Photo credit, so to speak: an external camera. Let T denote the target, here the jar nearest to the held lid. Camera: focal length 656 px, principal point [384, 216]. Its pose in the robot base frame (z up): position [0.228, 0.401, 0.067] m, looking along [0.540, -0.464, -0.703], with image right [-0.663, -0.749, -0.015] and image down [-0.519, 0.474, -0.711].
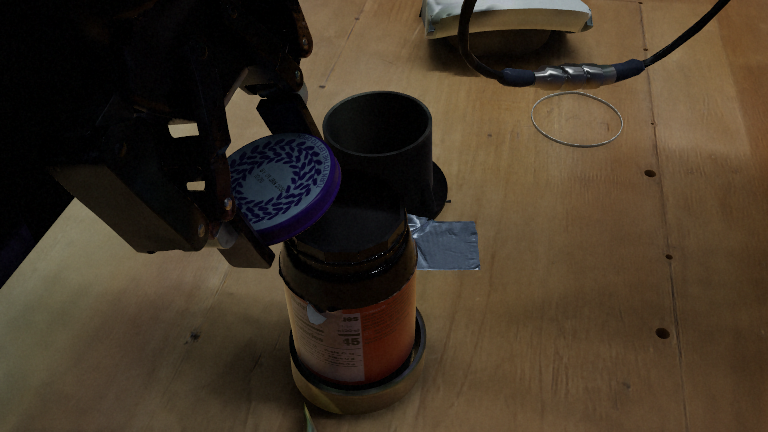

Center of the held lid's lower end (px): [274, 192]
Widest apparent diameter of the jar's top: 121 px
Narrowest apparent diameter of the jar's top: 83 px
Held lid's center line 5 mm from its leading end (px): [269, 185]
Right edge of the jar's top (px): [405, 200]
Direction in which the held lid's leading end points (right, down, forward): [0.27, 0.65, 0.71]
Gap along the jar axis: 16 mm
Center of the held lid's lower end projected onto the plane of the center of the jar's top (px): [278, 217]

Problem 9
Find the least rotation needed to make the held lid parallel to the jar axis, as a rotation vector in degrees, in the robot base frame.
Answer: [13, -8, 0]

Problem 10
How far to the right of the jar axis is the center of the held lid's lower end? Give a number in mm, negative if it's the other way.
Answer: -32

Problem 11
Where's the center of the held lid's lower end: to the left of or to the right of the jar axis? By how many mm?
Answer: 32 mm left

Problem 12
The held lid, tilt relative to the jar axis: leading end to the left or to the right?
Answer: Right

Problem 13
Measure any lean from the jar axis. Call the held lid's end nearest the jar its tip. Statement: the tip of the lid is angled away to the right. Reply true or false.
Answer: true

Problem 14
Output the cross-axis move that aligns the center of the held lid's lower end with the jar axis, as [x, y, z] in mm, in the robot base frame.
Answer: [-16.8, -27.5, 0.0]
